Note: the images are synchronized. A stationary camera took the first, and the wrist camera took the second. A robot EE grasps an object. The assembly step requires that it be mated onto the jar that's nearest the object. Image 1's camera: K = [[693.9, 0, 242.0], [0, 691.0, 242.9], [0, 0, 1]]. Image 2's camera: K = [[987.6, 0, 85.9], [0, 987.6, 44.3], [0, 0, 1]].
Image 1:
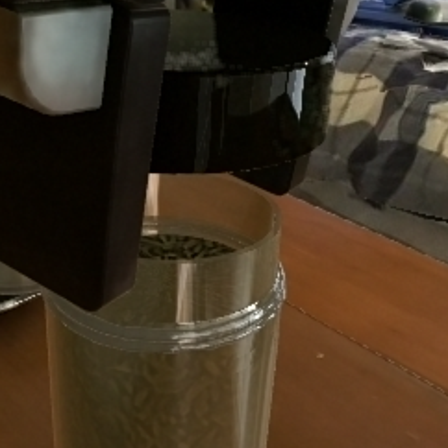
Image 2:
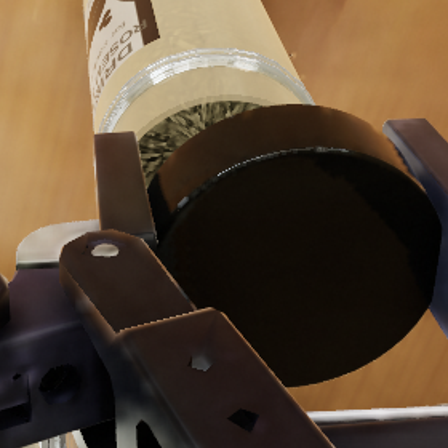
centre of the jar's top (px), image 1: (167, 208)
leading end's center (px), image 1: (178, 120)
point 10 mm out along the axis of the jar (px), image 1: (169, 153)
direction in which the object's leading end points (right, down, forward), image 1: [-0.05, 0.89, 0.46]
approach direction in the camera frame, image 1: [-0.07, 0.89, 0.45]
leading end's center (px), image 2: (276, 226)
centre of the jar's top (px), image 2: (220, 192)
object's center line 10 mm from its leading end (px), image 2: (292, 267)
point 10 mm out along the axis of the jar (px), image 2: (230, 226)
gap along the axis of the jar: 18.2 mm
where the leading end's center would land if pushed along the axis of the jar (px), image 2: (254, 163)
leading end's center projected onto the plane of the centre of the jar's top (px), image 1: (174, 229)

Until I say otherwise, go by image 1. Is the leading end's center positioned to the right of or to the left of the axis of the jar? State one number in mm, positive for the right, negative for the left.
1.3

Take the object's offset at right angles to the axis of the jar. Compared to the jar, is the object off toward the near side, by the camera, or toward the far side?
Toward the near side, 8.0 mm.

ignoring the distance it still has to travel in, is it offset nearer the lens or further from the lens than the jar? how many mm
nearer the lens, 8.0 mm

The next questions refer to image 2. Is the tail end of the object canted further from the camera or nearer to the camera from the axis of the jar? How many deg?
1 deg further

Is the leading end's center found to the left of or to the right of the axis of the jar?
right
